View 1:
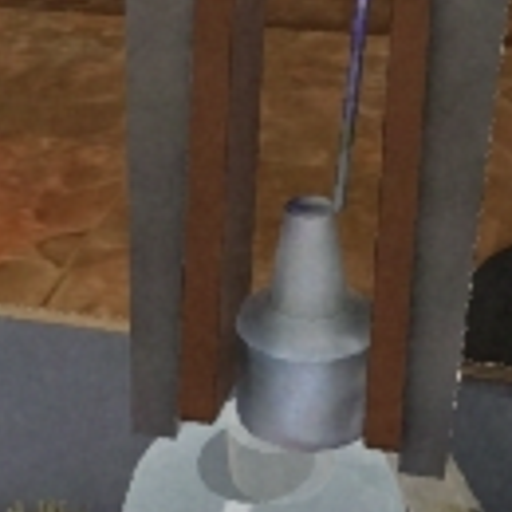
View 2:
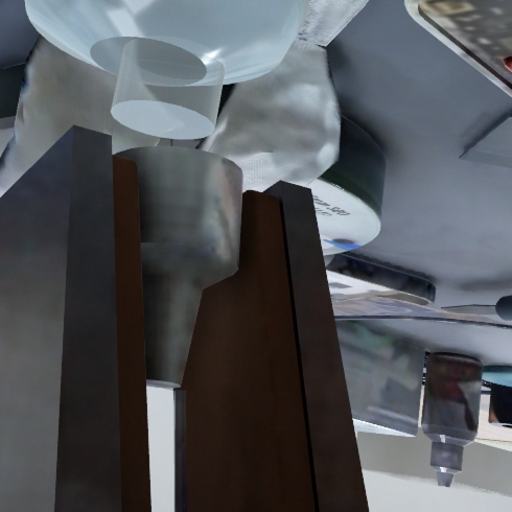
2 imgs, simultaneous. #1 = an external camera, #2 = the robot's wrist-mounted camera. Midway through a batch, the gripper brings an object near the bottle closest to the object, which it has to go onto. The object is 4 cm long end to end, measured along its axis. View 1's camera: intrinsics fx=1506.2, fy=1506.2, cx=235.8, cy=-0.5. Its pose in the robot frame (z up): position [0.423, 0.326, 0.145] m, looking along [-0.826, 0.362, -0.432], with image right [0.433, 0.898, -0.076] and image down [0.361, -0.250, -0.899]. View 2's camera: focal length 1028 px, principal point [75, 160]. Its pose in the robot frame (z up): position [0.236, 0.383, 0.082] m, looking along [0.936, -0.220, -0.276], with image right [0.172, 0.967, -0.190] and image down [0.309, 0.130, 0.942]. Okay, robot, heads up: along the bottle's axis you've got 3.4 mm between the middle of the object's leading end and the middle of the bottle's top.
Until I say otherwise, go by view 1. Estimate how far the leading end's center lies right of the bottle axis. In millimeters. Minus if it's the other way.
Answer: 2.8
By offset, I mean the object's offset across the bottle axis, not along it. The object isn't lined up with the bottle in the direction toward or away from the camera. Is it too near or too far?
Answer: Too near
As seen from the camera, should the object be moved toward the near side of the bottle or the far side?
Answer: far
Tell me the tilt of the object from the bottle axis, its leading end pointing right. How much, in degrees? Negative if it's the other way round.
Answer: -4
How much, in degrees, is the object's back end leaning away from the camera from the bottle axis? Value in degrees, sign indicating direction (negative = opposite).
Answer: 5
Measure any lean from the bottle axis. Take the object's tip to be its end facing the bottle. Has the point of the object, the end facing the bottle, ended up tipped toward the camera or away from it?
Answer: Toward the camera
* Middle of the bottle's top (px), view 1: [277, 414]
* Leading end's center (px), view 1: [308, 405]
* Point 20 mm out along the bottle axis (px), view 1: [262, 232]
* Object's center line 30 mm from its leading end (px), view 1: [309, 96]
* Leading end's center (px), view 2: [173, 171]
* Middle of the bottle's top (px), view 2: [162, 121]
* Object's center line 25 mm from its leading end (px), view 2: [152, 445]
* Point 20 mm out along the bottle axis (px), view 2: [123, 337]
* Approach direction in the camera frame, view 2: [0.19, -0.94, 0.28]
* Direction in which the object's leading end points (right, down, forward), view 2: [0.11, -0.93, 0.35]
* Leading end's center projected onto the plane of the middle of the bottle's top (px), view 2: [179, 137]
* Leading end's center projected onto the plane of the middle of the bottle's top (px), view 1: [310, 435]
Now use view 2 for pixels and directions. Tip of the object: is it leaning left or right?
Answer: Left.
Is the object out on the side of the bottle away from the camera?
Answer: Yes
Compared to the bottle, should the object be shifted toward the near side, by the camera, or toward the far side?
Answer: Toward the near side, 3.8 mm.
